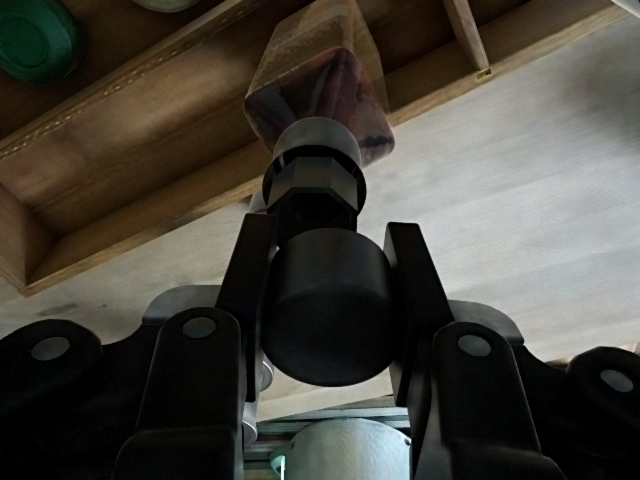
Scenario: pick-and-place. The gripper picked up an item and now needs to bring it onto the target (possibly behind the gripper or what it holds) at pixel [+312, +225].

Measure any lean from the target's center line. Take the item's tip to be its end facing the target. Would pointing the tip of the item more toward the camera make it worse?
No
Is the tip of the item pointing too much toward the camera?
No
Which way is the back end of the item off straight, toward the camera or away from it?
Toward the camera, by 2°.
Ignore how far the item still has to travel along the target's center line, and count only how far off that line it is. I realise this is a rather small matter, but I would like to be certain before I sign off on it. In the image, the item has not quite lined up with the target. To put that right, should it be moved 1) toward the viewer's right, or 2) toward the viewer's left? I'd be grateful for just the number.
2
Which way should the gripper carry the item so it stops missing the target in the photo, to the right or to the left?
It should carry it to the left.
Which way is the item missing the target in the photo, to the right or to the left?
It's missing it to the right.
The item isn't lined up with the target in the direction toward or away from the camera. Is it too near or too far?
Too far
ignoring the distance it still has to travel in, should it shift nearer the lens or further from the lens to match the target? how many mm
nearer the lens, 4.7 mm
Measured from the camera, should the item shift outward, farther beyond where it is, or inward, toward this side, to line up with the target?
Inward
